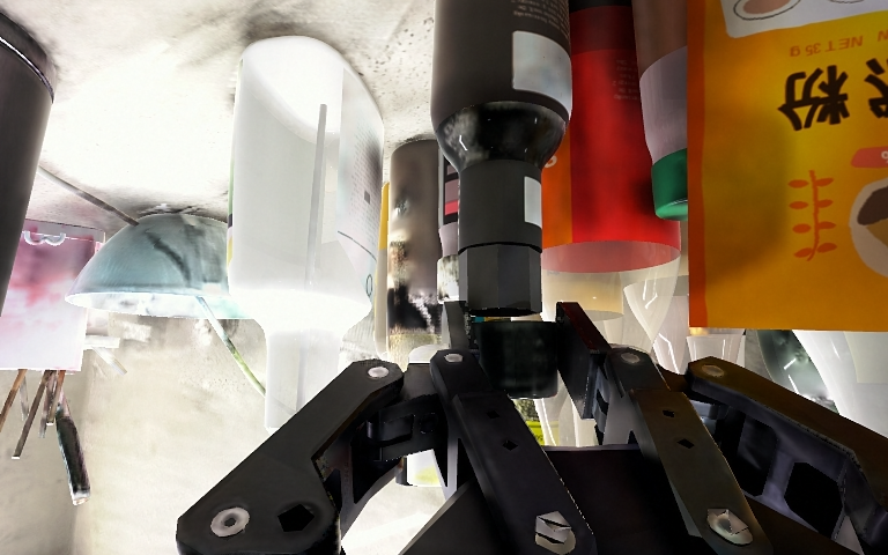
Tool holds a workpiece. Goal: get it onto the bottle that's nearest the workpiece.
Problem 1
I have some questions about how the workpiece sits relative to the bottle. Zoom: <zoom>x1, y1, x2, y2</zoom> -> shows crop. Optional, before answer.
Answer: <zoom>420, 260, 600, 440</zoom>
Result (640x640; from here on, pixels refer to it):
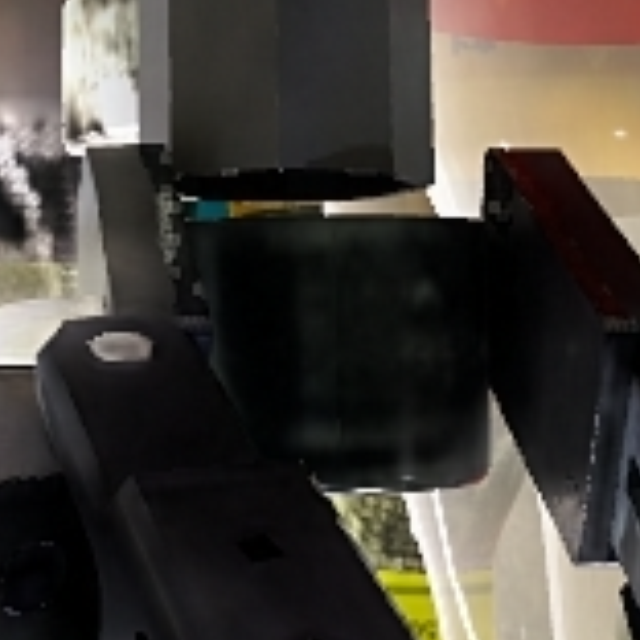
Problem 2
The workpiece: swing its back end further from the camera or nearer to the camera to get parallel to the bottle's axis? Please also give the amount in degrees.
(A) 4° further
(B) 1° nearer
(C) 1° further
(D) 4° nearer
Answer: D
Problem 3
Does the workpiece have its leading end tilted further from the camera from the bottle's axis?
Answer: No
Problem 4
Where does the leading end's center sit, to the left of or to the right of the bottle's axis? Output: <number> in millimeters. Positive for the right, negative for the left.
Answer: +2
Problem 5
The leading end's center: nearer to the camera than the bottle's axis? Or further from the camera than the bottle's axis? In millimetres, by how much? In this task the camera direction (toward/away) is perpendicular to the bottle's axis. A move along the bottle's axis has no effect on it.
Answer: Unclear from this view: somewhere between 12 mm nearer and 2 mm further. I'd look again from closer, or from another side.
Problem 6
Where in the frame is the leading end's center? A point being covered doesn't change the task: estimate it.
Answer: (310, 222)
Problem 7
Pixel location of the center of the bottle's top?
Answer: (284, 187)
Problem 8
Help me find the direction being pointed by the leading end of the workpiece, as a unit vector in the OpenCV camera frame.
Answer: [-0.01, -0.99, 0.13]
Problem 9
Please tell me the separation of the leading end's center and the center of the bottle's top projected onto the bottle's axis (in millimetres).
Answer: 3 mm
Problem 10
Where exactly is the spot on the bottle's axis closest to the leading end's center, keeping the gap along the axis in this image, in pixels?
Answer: (284, 222)
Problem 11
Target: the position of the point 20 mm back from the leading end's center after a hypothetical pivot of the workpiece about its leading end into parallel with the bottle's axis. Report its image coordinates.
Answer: (314, 434)
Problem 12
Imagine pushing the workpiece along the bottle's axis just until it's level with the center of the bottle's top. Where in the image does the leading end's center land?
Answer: (309, 186)
